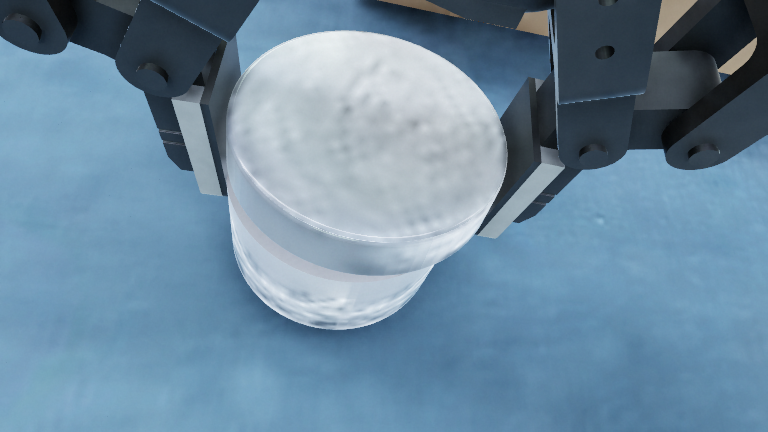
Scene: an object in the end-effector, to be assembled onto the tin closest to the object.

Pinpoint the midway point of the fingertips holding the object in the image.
(357, 182)

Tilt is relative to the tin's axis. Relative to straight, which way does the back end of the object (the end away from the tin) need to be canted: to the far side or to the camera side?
Camera side

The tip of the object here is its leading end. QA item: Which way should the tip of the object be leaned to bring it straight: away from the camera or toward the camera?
The tip should be leaned 5° away from the camera.

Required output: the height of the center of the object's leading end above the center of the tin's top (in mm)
5.8 mm

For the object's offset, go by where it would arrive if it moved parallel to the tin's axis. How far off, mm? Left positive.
-2.3 mm

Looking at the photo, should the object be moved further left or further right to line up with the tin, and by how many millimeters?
Further left, 2.3 mm

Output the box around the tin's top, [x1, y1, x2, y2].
[225, 77, 466, 283]

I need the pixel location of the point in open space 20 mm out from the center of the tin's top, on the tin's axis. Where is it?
(364, 116)

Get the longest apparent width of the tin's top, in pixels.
242 px

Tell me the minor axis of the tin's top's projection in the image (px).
198 px

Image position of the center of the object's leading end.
(364, 157)

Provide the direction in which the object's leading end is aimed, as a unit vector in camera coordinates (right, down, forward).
[-0.19, 0.55, 0.81]

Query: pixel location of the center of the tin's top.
(351, 169)

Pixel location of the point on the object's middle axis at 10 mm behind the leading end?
(371, 128)

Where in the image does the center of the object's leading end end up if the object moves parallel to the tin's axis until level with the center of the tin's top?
(360, 171)

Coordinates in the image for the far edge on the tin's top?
(374, 82)

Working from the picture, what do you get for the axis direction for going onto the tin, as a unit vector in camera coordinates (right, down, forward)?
[-0.19, 0.48, 0.86]
